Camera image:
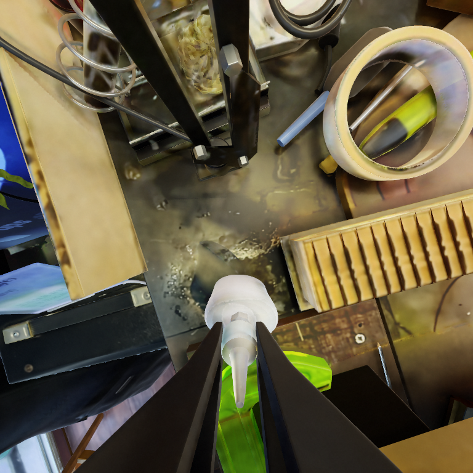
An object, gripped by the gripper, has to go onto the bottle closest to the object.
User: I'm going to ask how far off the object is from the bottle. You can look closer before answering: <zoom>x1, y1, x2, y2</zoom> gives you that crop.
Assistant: <zoom>140, 290, 290, 440</zoom>
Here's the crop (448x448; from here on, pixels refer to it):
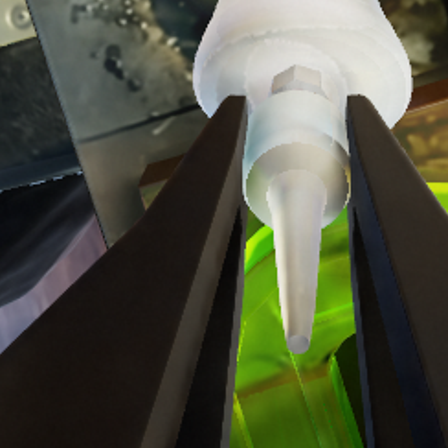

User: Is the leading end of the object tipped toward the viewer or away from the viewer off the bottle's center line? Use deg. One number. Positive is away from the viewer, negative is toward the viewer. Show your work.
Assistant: If it were straight, the object would be seen about 24° from end-on
It's seen about 34° from end-on
Its rear end leans 34 - 24 = 10° away from the viewer, so its leading end points toward the viewer
So: -10

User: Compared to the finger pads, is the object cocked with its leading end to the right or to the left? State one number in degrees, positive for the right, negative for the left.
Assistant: 0

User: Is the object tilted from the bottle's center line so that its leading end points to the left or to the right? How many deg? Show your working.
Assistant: Leading end at (296, 138)
30 mm back along its center line: (297, 301)
If it were straight, that would be at (295, 258)
The difference has a component of 2.6 px to the right
At about 8.85 px/mm, that's 2.6 / 8.85 = 0.3 mm
Its rear end leans asin(0.3 / 30) = 1° that way, so its leading end points to the left
So: left, 1 degree

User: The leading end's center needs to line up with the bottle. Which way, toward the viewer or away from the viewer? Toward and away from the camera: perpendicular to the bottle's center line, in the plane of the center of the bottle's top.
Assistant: away

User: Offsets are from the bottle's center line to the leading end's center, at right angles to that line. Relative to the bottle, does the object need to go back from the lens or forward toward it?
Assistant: Back from the lens, 2.7 mm.

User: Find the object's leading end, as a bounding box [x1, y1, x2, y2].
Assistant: [244, 90, 348, 184]

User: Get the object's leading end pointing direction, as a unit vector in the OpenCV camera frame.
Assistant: [0.01, -0.19, 0.98]

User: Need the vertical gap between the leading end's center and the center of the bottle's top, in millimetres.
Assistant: 15.5 mm

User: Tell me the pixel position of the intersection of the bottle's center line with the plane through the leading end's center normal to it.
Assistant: (299, 155)

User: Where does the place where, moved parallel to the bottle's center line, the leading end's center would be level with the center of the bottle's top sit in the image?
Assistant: (296, 98)
